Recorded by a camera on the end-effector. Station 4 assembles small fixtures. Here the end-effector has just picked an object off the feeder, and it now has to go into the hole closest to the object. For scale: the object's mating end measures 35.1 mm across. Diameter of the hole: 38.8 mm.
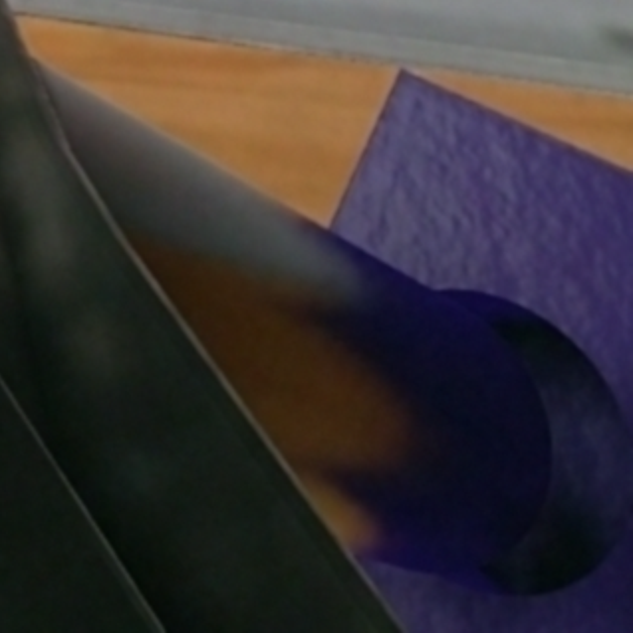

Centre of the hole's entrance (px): (474, 435)
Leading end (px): (410, 424)
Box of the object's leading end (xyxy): [282, 288, 555, 574]
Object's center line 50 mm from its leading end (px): (258, 359)
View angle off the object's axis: 19 degrees
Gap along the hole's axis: 16.4 mm
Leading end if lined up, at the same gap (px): (438, 422)
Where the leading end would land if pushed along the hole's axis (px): (447, 437)
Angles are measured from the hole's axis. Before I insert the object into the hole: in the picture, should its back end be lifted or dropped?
Dropped
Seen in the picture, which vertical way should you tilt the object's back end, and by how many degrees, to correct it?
Down, 2°
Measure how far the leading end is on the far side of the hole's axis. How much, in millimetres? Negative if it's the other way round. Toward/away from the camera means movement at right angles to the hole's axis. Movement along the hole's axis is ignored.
3.3
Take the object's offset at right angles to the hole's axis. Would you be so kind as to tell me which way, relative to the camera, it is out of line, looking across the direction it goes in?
Away from the camera
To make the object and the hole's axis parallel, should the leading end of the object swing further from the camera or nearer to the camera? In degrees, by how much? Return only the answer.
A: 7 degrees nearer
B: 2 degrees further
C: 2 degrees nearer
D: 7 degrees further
B
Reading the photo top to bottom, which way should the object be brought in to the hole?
Toward the top
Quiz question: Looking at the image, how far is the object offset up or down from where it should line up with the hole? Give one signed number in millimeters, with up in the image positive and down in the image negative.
-1.5 mm
